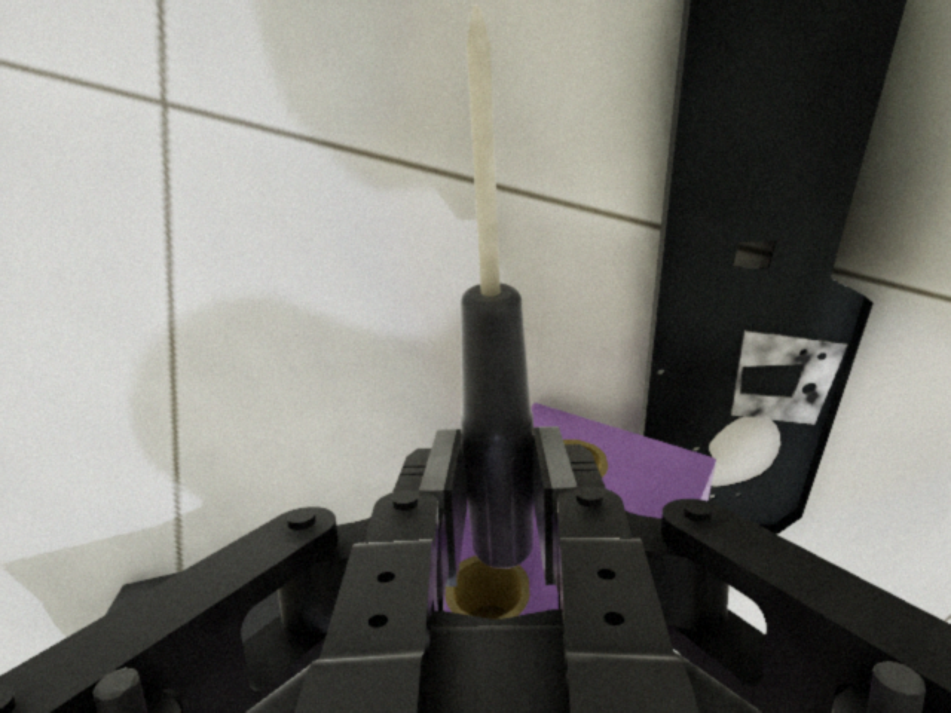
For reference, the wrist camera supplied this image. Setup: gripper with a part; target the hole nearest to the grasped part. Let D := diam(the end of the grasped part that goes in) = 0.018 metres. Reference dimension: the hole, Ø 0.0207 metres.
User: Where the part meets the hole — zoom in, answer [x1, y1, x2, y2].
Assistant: [330, 360, 640, 670]
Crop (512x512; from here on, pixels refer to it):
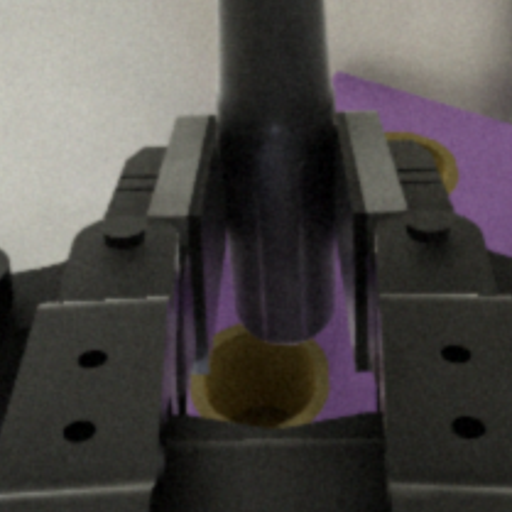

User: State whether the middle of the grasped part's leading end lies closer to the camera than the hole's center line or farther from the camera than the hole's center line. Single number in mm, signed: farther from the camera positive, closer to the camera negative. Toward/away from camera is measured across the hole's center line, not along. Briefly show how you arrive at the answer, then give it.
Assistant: Leading end at (285, 312), hole at (259, 376)
Gap along the axis ≈ 13.8 mm
Pushed straight in, it lands at (287, 363)
Its miss has a component of 12.0 px farther from the camera
Scale that way ≈ 4.7 px/mm
Offset = 12.0 / 4.7 = 2.6 mm
=> 2.6

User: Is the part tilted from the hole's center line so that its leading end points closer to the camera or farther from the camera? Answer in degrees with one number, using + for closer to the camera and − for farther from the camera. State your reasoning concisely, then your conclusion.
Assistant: If it were straight, the part would be seen about 40° from end-on
It's seen about 40° from end-on
Its back end leans 40 - 40 = 0°
=> 0
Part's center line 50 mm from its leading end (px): (274, 83)
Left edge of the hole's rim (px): (202, 379)
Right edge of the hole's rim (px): (317, 374)
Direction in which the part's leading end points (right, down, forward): [0.06, 0.85, 0.53]
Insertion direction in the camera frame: [0.05, 0.85, 0.53]
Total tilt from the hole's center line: 0°
